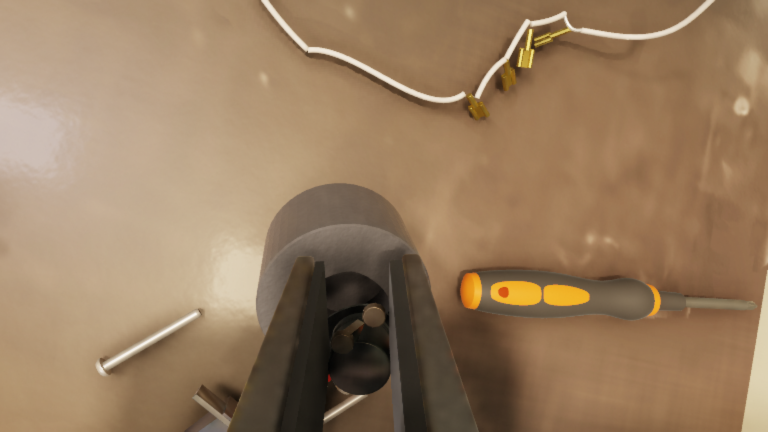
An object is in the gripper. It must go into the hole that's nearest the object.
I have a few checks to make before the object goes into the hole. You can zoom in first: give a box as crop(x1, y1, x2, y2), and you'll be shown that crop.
crop(250, 230, 450, 430)
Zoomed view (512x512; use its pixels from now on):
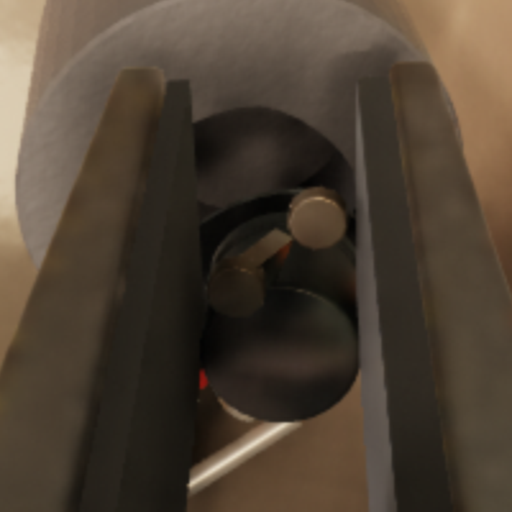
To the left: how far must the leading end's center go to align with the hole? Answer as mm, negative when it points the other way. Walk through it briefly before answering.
Leading end at (287, 277), hole at (246, 191)
Gap along the axis ≈ 12.6 mm
Pushed straight in, it lands at (275, 208)
Its miss has a component of 25.8 px to the right
Scale that way ≈ 8.81 px/mm
Offset = 25.8 / 8.81 = 2.9 mm
=> 2.9
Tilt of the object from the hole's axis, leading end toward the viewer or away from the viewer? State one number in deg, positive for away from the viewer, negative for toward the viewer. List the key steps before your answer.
If it were straight, the object would be seen about 38° from end-on
It's seen about 31° from end-on
Its tail end leans 38 - 31 = 7° toward the viewer, so its leading end points away from the viewer
=> 7
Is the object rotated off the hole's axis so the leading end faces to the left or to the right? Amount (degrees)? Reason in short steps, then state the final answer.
Leading end at (287, 277)
20 mm back along its center line: (277, 396)
If it were straight, that would be at (313, 415)
The difference has a component of 32.5 px to the left
At about 11.18 px/mm, that's 32.5 / 11.18 = 2.9 mm
Its tail end leans asin(2.9 / 20) = 8° that way, so its leading end points to the right
=> 8° right
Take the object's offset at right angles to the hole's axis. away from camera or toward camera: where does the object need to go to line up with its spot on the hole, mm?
toward camera, 3.0 mm
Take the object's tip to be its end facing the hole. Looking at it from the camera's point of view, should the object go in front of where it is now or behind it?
front
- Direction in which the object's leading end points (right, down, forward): [0.00, -0.29, 0.96]
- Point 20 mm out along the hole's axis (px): (263, 305)
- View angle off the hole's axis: 34°
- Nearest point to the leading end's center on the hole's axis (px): (256, 259)
